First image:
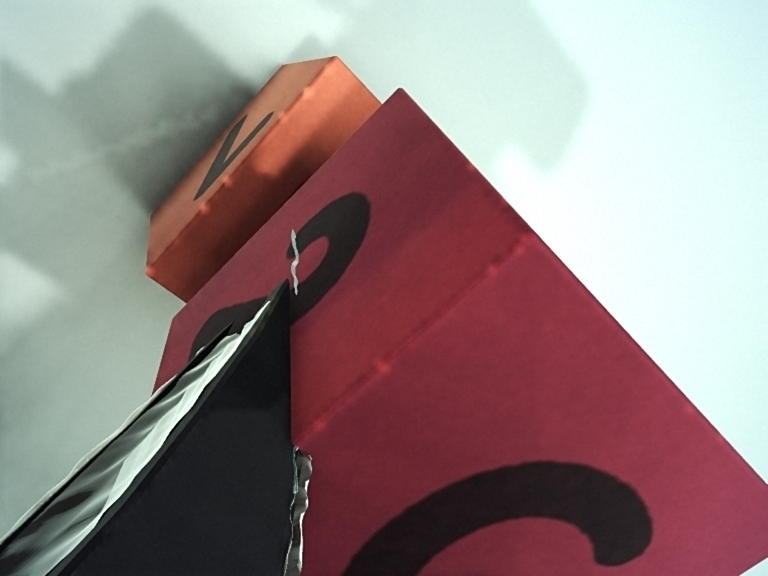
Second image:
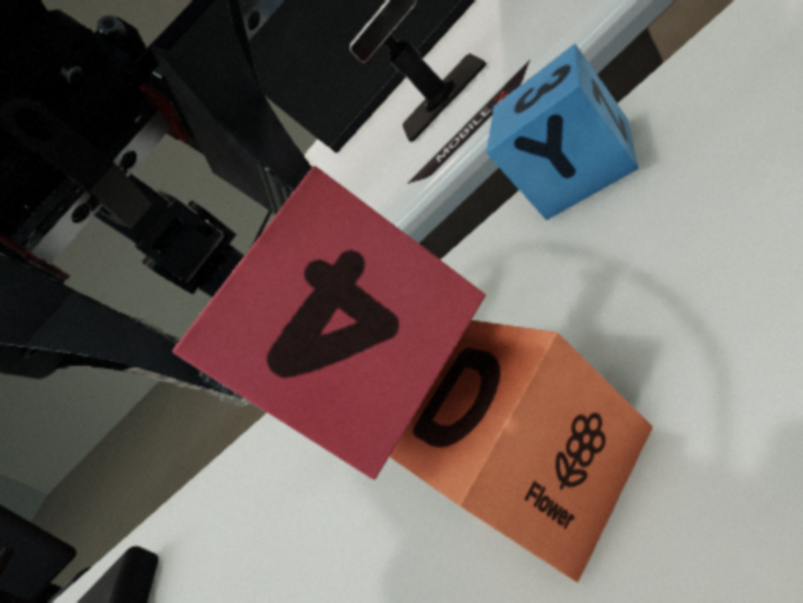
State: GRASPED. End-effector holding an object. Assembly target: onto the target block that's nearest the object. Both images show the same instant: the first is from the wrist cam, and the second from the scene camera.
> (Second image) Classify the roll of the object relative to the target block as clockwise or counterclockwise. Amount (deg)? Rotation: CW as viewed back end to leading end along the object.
Counterclockwise, 1°
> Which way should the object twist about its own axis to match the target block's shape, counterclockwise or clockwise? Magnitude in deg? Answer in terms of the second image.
Clockwise, 1°
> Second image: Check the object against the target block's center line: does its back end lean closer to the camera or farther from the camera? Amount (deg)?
Farther, 14°
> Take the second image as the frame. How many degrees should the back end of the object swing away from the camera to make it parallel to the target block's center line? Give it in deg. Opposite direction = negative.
-14
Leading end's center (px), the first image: (392, 305)
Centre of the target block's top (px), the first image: (345, 255)
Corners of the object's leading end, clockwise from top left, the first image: (399, 84), (592, 294), (387, 462), (171, 318)
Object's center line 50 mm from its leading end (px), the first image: (481, 571)
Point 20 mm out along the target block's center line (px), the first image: (379, 287)
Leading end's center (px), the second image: (402, 378)
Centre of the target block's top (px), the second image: (454, 393)
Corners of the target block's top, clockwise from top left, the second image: (450, 315), (558, 330), (459, 507), (369, 444)
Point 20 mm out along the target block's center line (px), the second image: (406, 355)
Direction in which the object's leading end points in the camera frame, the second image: [0.80, 0.58, 0.18]
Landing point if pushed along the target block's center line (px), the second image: (442, 409)
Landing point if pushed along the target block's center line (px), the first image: (362, 276)
